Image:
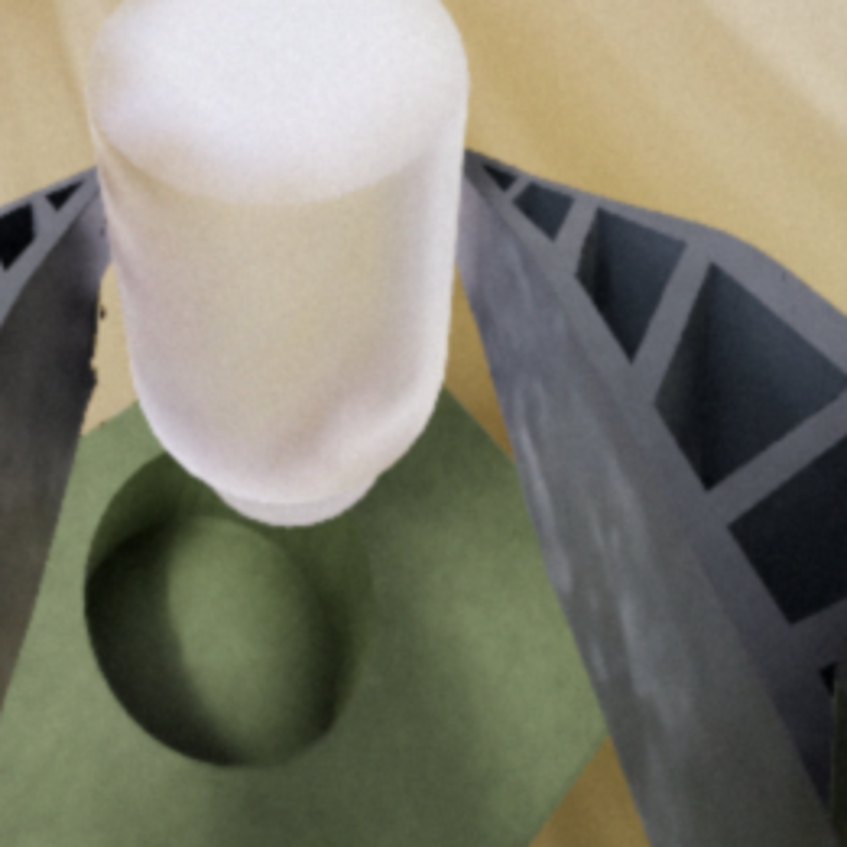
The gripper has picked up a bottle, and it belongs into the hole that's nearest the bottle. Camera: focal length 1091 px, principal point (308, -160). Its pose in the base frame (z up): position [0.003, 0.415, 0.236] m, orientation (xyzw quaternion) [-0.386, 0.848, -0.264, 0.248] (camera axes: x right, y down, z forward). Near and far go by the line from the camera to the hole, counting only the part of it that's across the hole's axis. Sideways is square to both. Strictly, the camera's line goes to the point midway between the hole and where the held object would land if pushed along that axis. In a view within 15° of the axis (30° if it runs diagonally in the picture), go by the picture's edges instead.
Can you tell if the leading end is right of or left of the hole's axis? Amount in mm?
Left, 0.6 mm
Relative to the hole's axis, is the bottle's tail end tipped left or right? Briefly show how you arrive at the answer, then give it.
Leading end at (292, 423)
50 mm back along its center line: (278, 97)
If it were straight, that would be at (424, 97)
The difference has a component of 131.3 px left
At about 11.3 px/mm, that's 131.3 / 11.3 = 11.6 mm
Its tail end leans asin(11.6 / 50) = 13° that way, so its leading end points right
=> Left
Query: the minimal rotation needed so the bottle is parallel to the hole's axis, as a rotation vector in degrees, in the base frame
[13, -6, -4]
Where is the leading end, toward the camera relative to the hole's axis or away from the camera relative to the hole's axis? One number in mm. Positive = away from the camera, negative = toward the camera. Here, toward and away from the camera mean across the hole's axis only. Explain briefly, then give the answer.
Leading end at (292, 423), hole at (233, 583)
Gap along the axis ≈ 31.7 mm
Pushed straight in, it lands at (233, 570)
Its miss has a component of 11.6 px away from the camera
Scale that way ≈ 8.35 px/mm
Offset = 11.6 / 8.35 = 1.4 mm
=> 1.4
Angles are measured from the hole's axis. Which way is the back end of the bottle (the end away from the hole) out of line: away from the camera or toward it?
Toward it
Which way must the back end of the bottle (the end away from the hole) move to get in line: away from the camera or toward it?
Away from the camera
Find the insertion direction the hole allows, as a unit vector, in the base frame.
[0.00, 0.54, -0.84]
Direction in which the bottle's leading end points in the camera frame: [0.02, 0.85, 0.52]
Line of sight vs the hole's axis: 28°
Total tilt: 15°
